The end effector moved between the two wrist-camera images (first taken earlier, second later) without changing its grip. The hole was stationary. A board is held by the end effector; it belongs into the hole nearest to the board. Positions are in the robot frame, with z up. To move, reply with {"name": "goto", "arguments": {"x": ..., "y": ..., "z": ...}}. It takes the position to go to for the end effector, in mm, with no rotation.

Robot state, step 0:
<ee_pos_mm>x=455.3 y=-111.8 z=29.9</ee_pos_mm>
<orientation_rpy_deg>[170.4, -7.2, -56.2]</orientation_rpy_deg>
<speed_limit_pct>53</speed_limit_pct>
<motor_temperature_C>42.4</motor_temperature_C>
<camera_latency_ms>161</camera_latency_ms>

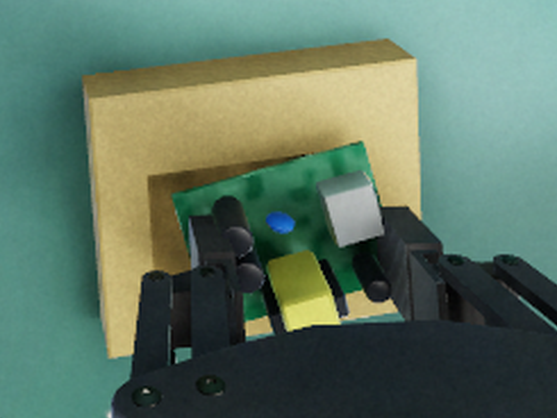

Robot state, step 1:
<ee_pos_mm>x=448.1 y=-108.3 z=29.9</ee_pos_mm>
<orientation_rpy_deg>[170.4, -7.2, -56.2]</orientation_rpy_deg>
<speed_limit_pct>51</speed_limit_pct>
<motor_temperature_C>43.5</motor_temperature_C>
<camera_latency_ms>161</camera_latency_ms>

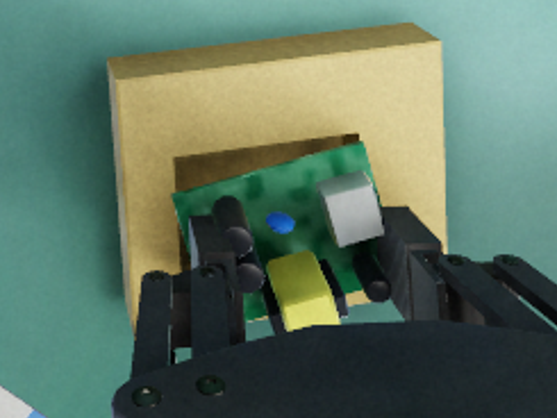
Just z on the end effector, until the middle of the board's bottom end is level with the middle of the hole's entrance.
{"name": "goto", "arguments": {"x": 448.1, "y": -108.3, "z": 20.5}}
